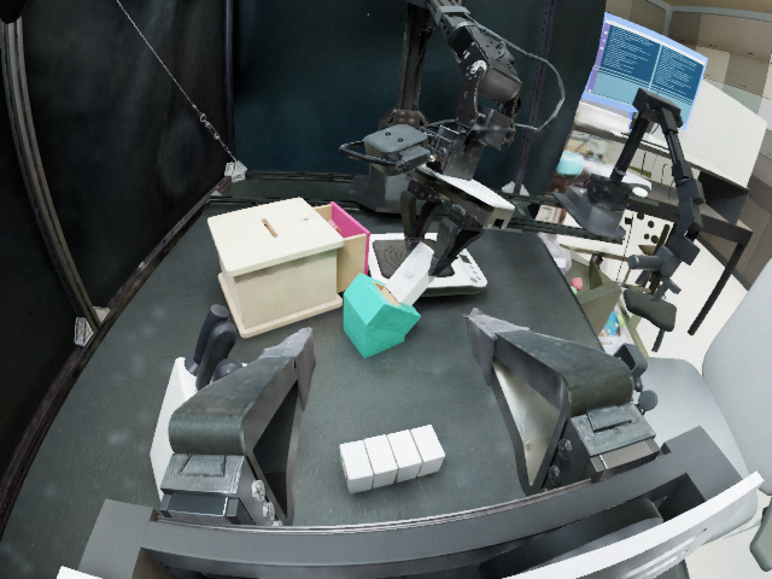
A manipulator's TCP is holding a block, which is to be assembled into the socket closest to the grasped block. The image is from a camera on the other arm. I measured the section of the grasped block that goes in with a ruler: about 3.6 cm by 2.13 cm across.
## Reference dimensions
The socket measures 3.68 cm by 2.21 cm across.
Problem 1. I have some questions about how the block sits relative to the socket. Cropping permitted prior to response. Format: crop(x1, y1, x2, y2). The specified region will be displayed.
crop(350, 230, 480, 360)
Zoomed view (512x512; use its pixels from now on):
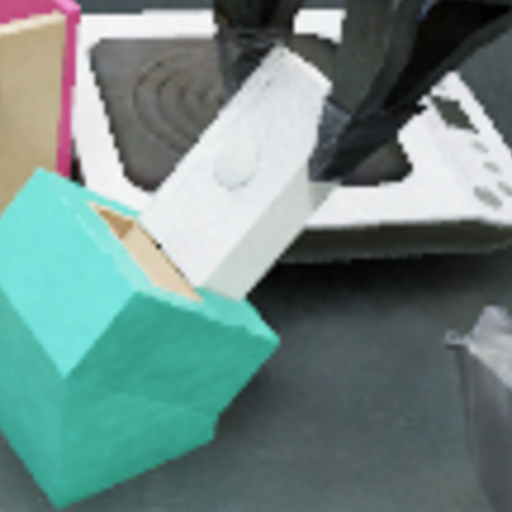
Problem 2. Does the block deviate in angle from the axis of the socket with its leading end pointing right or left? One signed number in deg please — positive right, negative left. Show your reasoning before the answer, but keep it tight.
Leading end at (185, 261)
50 mm back along its center line: (288, 139)
If it were straight, that would be at (286, 138)
The difference has a component of 1.9 px right
At about 3.28 px/mm, that's 1.9 / 3.28 = 0.6 mm
Its tail end leans asin(0.6 / 50) = 1° that way, so its leading end points left
=> -1
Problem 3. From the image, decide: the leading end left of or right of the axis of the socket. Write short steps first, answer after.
Leading end at (185, 261), socket at (145, 251)
Gap along the axis ≈ 1.5 mm
Pushed straight in, it lands at (183, 265)
Its miss has a component of 37.9 px right
Scale that way ≈ 3.26 px/mm
Offset = 37.9 / 3.26 = 11.6 mm
=> right
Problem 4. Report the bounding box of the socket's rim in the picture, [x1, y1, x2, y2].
[92, 204, 198, 298]
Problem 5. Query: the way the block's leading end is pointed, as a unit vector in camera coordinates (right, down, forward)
[-0.62, 0.75, 0.25]
